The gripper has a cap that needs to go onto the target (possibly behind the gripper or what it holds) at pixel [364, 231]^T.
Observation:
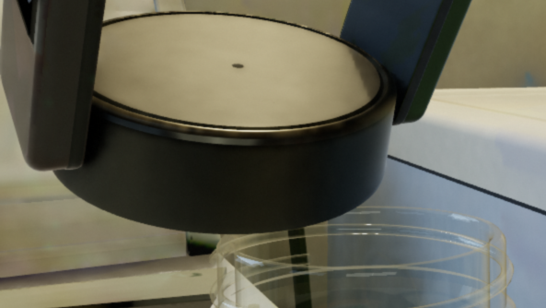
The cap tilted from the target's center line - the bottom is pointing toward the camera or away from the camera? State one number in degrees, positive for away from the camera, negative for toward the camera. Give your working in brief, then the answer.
If it were straight, the cap would be seen about 82° from end-on
It's seen about 63° from end-on
Its tail end leans 82 - 63 = 19° toward the camera, so its bottom points away from the camera
So: +19
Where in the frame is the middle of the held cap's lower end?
(224, 149)
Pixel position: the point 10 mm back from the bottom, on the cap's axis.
(229, 90)
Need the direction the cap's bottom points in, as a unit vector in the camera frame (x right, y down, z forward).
[-0.18, 0.92, 0.36]
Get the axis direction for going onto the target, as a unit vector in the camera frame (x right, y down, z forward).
[-0.01, 1.00, 0.07]
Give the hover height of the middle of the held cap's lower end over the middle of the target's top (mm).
12.7 mm
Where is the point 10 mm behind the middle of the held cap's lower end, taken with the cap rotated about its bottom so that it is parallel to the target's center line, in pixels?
(224, 85)
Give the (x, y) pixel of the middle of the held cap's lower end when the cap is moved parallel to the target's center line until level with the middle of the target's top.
(225, 230)
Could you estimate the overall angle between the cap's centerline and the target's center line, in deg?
20 deg
